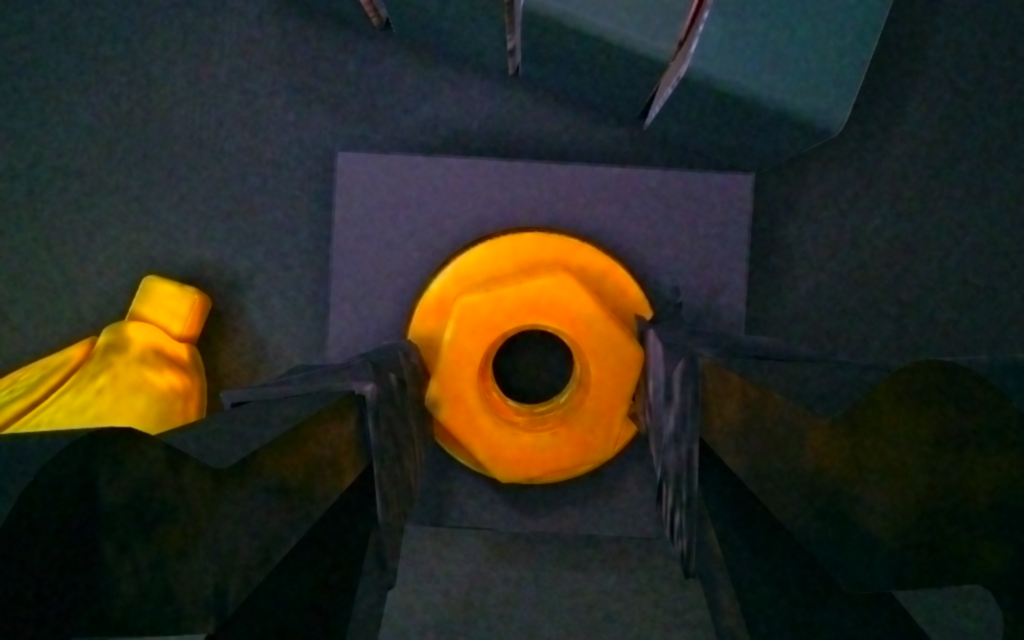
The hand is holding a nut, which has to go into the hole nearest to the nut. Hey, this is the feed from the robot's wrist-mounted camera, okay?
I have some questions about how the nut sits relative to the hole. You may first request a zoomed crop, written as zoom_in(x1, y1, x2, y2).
zoom_in(330, 100, 790, 560)
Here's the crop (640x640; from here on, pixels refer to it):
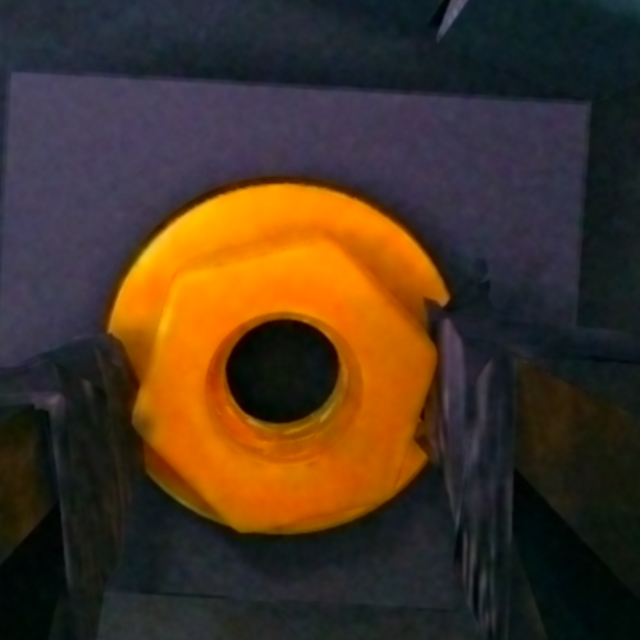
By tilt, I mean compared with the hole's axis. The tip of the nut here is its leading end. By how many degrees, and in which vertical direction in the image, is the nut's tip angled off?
7° up
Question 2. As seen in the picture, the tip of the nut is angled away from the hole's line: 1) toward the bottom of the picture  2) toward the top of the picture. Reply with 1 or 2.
2
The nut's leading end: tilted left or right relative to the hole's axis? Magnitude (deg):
0°
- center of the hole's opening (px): [280, 354]
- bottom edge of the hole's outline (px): [280, 530]
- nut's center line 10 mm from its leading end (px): [283, 383]
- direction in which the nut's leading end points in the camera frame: [0.01, -0.15, 0.99]
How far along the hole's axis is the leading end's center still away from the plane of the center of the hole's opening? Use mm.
Unclear when looking along the axis: about 3 to 16 mm. A look from the side would settle it.
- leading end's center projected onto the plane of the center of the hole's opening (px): [281, 356]
